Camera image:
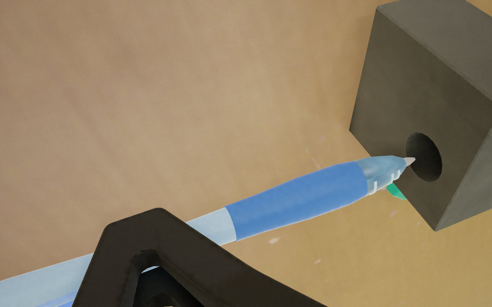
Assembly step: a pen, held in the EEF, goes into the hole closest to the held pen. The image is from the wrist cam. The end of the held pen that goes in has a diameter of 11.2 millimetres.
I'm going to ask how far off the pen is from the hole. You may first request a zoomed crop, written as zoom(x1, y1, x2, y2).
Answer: zoom(222, 0, 492, 270)
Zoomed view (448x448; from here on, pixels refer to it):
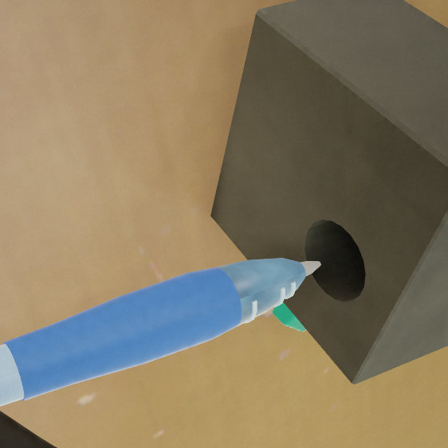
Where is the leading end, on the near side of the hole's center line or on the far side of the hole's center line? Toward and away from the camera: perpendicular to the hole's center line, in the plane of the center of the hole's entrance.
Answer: Near side
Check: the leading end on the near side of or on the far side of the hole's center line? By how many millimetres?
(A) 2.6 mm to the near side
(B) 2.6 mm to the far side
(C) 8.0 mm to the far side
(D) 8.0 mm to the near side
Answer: D
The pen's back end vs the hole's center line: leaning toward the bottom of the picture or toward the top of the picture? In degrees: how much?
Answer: 0°
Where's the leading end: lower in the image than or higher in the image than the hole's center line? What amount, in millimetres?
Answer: Higher, 0.4 mm
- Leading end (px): (319, 263)
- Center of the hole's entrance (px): (333, 261)
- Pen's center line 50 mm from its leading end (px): (49, 358)
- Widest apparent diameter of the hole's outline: 87 px
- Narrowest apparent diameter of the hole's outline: 53 px
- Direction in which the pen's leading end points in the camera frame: [0.92, -0.29, 0.25]
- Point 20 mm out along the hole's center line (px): (241, 293)
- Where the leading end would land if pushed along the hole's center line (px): (359, 249)
